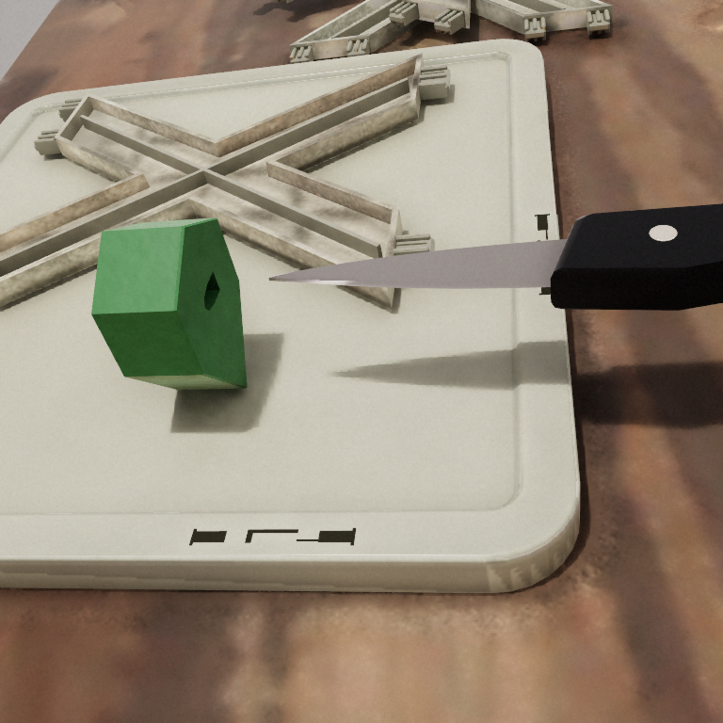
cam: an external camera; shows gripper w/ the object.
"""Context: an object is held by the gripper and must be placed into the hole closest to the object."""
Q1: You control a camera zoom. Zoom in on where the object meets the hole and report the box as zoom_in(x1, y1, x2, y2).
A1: zoom_in(140, 140, 420, 420)
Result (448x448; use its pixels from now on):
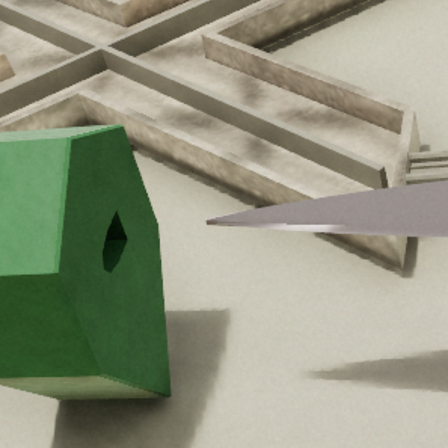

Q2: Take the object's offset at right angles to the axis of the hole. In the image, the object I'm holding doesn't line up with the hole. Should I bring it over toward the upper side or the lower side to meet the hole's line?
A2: lower

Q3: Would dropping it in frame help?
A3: Yes

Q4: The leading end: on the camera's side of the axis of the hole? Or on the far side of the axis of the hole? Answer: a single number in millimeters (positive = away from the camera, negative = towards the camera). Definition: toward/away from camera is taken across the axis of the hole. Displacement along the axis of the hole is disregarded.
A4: -0.4

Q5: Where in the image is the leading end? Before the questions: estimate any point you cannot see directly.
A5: (206, 222)

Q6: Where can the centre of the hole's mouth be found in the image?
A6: (113, 246)

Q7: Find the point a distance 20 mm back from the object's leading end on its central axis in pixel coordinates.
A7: (335, 216)

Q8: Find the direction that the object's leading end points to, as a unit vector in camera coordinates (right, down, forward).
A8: [-0.97, 0.02, 0.23]

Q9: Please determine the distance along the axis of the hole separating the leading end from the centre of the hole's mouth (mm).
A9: 15.4

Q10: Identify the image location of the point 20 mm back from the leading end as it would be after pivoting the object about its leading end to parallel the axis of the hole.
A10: (335, 215)

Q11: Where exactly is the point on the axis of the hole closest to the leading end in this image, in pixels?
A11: (208, 242)

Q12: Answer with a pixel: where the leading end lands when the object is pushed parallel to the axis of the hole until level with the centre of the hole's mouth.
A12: (110, 226)
